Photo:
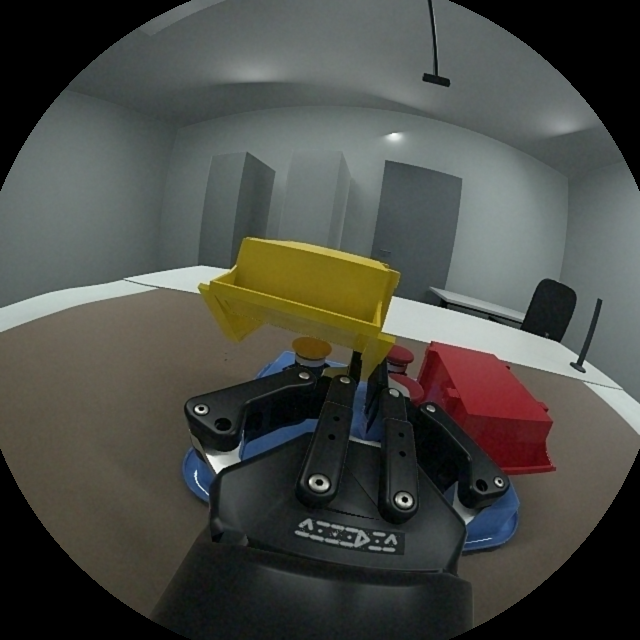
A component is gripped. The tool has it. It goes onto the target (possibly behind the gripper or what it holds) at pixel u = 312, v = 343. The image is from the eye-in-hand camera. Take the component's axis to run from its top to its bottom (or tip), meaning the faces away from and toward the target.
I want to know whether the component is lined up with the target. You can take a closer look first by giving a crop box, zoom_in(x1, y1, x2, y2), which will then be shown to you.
zoom_in(190, 180, 410, 400)
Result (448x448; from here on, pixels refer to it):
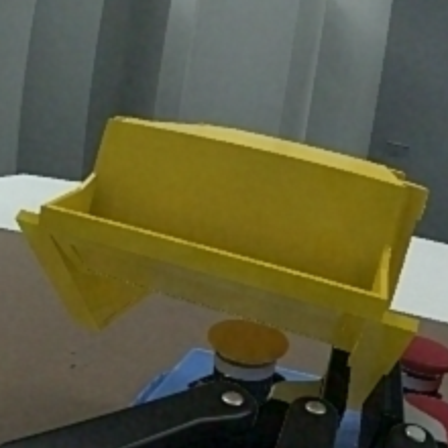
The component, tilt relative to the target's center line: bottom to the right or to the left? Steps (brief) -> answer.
Bottom at (253, 304)
50 mm back along its center line: (276, 203)
If it were straight, that would be at (269, 201)
The difference has a component of 7.8 px to the right
At about 2.22 px/mm, that's 7.8 / 2.22 = 3.5 mm
Its top leans asin(3.5 / 50) = 4° that way, so its bottom points to the left
Final answer: left
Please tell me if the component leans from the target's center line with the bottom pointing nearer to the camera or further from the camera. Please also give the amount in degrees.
1 degree further
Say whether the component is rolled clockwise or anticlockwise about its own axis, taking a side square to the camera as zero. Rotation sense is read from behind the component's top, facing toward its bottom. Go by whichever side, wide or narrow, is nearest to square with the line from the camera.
clockwise
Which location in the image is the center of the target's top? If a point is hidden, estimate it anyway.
(249, 332)
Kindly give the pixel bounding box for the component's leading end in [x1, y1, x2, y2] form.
[73, 245, 364, 414]
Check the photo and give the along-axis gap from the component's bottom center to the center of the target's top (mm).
12.0
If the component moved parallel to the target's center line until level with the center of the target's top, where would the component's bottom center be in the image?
(249, 327)
